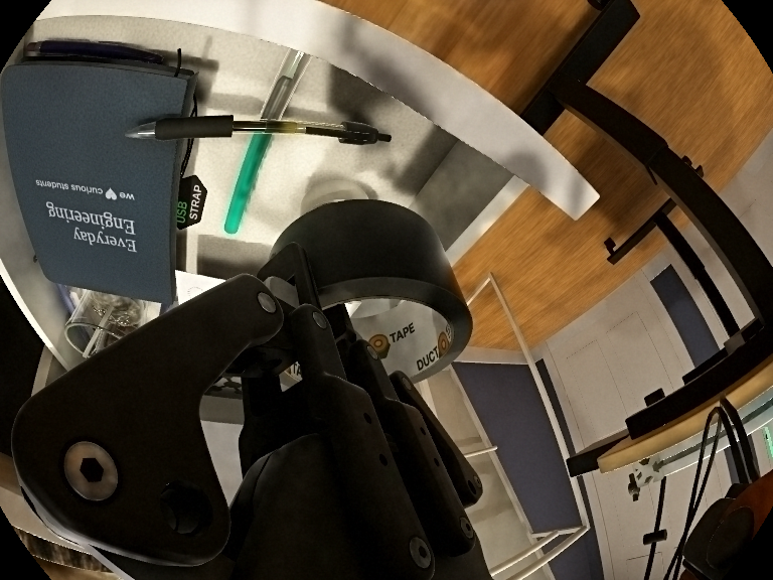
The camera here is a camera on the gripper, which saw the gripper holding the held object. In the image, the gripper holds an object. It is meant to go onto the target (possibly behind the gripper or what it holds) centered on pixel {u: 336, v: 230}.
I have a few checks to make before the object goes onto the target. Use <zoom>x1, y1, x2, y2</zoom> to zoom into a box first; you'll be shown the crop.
<zoom>240, 190, 480, 430</zoom>
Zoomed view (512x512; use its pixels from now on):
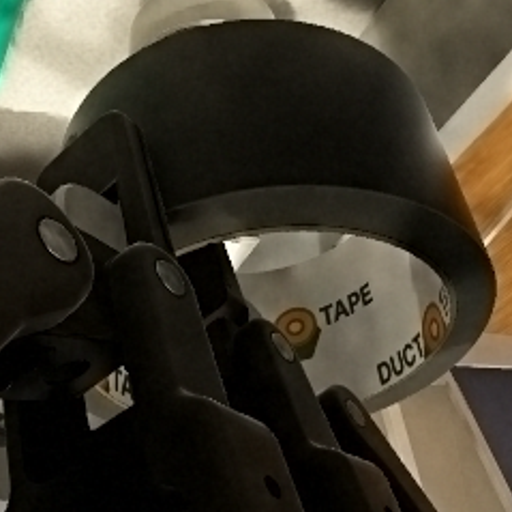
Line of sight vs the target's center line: 42°

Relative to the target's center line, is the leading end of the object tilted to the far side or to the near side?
Far side
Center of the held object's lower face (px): (249, 181)

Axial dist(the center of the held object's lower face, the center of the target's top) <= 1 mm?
No
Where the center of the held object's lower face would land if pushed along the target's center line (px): (235, 75)
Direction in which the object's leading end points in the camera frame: [-0.15, -0.75, 0.64]
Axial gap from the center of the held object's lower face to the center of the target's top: 41 mm
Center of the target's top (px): (206, 85)

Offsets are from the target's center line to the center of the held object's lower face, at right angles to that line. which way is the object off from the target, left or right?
right

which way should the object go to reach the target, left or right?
left
